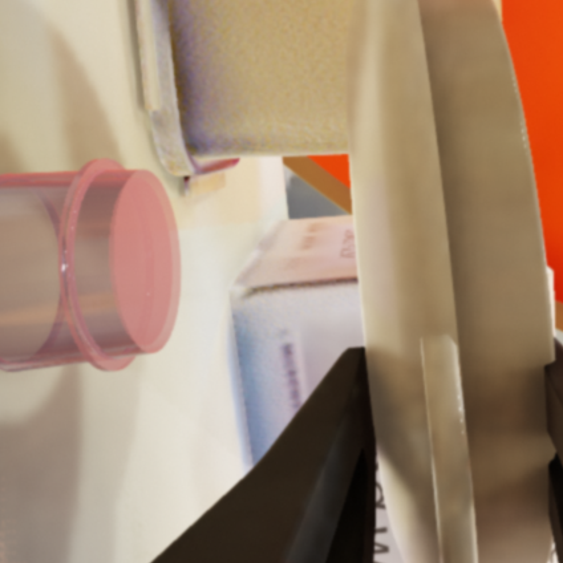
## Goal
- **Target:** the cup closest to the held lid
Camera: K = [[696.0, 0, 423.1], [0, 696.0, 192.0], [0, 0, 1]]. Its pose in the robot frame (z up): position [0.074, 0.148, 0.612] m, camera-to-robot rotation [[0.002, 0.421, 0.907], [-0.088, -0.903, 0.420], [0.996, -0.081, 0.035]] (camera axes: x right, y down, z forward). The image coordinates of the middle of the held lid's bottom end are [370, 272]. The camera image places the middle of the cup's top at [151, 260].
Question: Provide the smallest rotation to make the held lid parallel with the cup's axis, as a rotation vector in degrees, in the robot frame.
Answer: [1, 0, 0]
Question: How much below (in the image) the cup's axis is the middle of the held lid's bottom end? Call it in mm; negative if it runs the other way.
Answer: 6.6
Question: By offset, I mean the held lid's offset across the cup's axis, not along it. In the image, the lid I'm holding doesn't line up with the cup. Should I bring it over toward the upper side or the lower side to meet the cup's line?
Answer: upper
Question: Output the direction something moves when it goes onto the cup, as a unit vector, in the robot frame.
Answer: [0.00, 0.00, -1.00]
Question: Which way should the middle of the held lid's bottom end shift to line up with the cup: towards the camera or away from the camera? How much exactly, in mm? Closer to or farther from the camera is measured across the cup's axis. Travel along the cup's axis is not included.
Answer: 0.5 mm away
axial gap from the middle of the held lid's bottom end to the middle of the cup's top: 47.4 mm
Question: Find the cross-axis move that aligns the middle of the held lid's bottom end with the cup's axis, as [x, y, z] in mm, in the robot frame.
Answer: [-1.8, 6.4, 0.0]
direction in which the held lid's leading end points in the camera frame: [-0.99, 0.09, -0.05]
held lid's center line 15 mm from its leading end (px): [437, 265]
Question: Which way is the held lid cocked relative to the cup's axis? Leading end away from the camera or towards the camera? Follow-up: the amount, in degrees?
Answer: 0.7° towards
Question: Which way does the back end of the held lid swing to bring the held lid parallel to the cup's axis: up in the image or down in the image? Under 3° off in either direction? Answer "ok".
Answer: ok
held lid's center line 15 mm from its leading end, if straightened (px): [437, 266]
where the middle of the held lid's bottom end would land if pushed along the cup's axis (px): [152, 290]
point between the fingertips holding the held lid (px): [450, 371]
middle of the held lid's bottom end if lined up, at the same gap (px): [367, 242]
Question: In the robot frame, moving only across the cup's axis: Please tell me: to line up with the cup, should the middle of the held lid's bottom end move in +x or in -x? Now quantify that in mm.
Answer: 1.8 mm -x
